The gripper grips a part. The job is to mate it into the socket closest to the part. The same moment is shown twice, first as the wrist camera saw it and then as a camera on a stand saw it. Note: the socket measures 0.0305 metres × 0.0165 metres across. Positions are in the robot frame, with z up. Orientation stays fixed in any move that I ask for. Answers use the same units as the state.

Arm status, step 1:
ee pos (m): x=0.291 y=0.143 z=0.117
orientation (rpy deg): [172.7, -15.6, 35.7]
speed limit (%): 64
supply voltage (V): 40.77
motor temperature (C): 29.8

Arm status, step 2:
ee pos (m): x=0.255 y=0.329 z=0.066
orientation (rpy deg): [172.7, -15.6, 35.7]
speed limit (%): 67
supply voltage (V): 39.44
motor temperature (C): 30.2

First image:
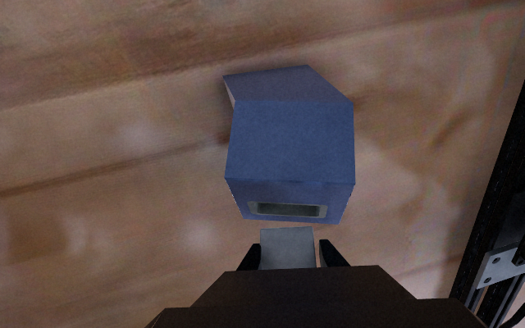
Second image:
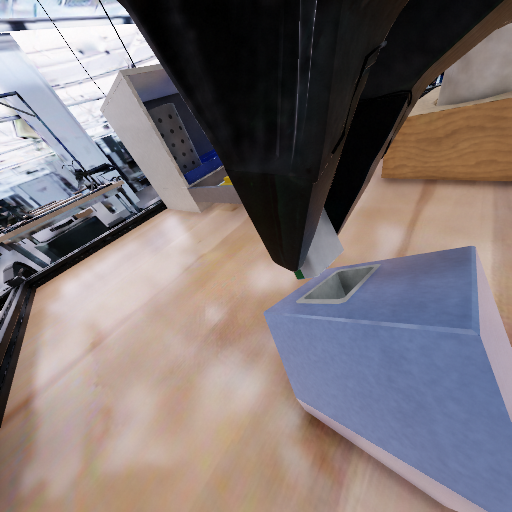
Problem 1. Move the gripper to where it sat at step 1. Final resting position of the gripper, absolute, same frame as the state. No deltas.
x=0.291 y=0.143 z=0.117
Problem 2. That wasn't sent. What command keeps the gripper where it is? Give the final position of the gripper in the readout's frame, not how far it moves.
x=0.255 y=0.329 z=0.066
